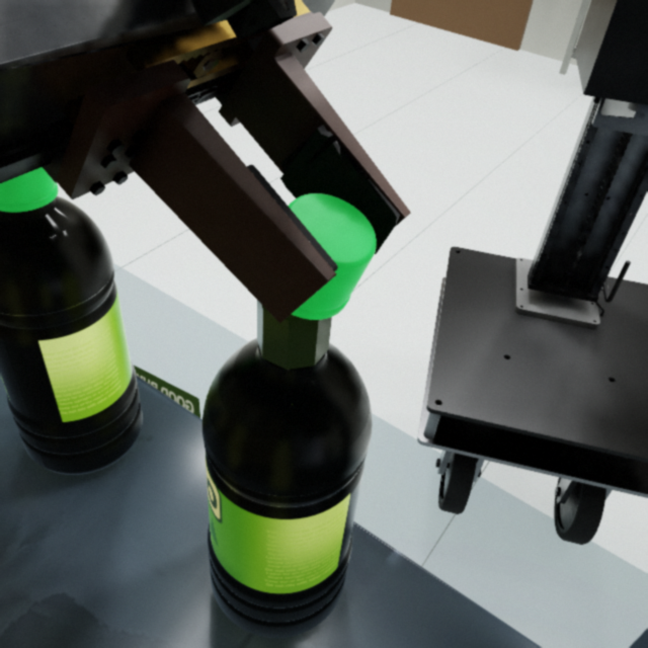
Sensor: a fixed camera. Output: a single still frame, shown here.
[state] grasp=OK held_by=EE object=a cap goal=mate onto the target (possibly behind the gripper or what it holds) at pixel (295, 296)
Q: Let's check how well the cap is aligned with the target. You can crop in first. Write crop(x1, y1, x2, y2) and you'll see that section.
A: crop(200, 150, 400, 350)
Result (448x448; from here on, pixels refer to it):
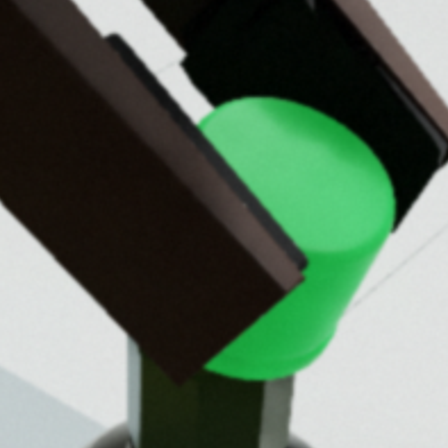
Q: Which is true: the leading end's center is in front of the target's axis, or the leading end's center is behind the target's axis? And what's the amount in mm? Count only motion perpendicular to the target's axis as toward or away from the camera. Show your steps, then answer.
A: Leading end at [233, 293], target at [214, 326]
Gap along the axis ≈ 6.7 mm
Pushed straight on, it lands at [230, 330]
Its miss has a component of 2.8 px toward the viewer
Scale that way ≈ 4.37 px/mm
Offset = 2.8 / 4.37 = 0.6 mm
Final answer: In front, 0.6 mm
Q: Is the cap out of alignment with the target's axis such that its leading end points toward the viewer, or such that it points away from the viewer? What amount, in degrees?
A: Away, 10°
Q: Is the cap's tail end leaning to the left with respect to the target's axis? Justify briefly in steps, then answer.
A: Leading end at [233, 293]
20 mm back along its center line: [283, 198]
If it were straight, that would be at [241, 174]
The difference has a component of 43.0 px to the right
At about 7.65 px/mm, that's 43.0 / 7.65 = 5.6 mm
Its tail end leans asin(5.6 / 20) = 16° that way, so its leading end points to the left
Final answer: No
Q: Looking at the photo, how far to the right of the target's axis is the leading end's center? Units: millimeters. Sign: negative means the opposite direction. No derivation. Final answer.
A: 2.4
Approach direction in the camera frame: [-0.08, 0.75, 0.66]
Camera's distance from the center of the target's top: 20.5 cm
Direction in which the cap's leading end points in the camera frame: [-0.35, 0.57, 0.74]
